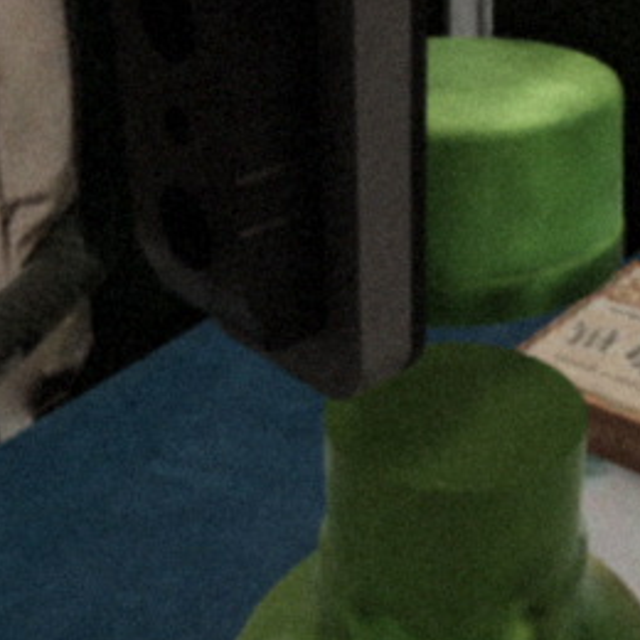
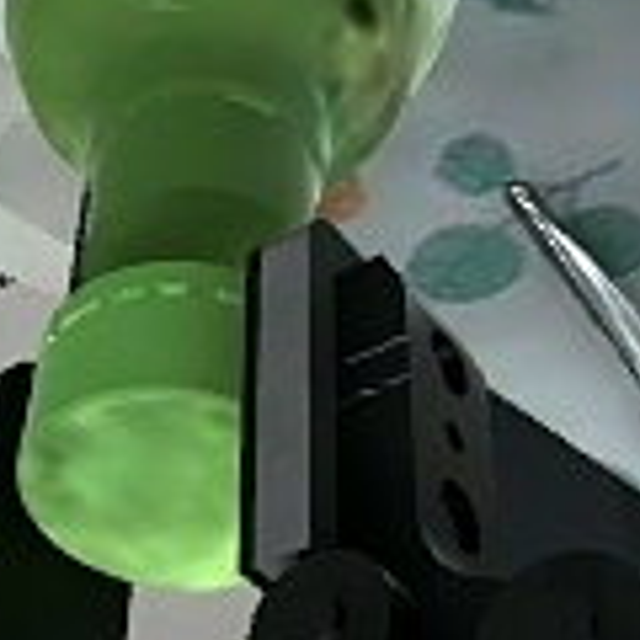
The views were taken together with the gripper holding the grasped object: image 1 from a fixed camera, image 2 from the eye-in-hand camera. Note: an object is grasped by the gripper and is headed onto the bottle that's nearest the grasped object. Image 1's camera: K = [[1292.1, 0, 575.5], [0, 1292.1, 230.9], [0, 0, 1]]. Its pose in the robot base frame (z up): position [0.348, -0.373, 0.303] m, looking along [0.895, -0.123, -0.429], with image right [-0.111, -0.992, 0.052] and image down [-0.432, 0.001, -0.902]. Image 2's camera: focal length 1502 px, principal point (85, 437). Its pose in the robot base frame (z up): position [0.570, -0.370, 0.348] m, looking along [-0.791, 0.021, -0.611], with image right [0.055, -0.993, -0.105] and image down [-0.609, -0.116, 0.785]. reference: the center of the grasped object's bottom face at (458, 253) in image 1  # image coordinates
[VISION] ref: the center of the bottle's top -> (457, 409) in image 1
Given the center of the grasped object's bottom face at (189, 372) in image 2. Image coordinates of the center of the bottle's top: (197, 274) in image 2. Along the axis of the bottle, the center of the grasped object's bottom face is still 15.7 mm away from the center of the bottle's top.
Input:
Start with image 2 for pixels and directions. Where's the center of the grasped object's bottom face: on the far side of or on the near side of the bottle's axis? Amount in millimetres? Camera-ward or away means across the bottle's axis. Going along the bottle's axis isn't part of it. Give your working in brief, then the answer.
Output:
Image 2: leading end at (189, 372), bottle at (197, 274)
Image 1: leading end at (458, 253), bottle at (457, 409)
Let g be the gap along the axis, d the offset away from image 2's camera, and s the offset to the right in image 2
s ≈ 0.0 mm
In image 2 it looks 9.9 mm out along the axis: 0.72 g + 0.7 d = 9.9
In image 1 it looks 14.2 mm out along the axis: 0.83 g - 0.55 d + 0.05 s = 14.2
Solving: g = 15.7 mm, d = -2.1 mm
=> near side, 2.1 mm
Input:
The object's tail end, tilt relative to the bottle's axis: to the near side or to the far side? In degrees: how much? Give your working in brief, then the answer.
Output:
If it were straight, the object would be seen about 49° from end-on
It's seen about 47° from end-on
Its tail end leans 49 - 47 = 2° to the near side, so its leading end points to the far side
=> near side, 2°
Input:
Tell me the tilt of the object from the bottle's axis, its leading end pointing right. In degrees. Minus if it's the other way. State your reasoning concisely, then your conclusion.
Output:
Leading end at (189, 372)
10 mm back along its center line: (178, 447)
If it were straight, that would be at (182, 450)
The difference has a component of 3.9 px left
At about 10.38 px/mm, that's 3.9 / 10.38 = 0.4 mm
Its tail end leans asin(0.4 / 10) = 2° that way, so its leading end points right
=> 2
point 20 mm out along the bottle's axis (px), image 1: (460, 220)
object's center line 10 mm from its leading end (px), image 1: (454, 150)
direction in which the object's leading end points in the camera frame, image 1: [-0.01, 0.92, 0.39]
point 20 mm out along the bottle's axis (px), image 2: (185, 417)
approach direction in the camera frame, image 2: [0.10, -0.78, 0.61]
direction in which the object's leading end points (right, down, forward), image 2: [0.14, -0.75, 0.65]
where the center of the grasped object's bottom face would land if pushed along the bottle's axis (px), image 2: (198, 261)
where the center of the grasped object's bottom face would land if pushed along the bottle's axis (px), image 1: (455, 397)
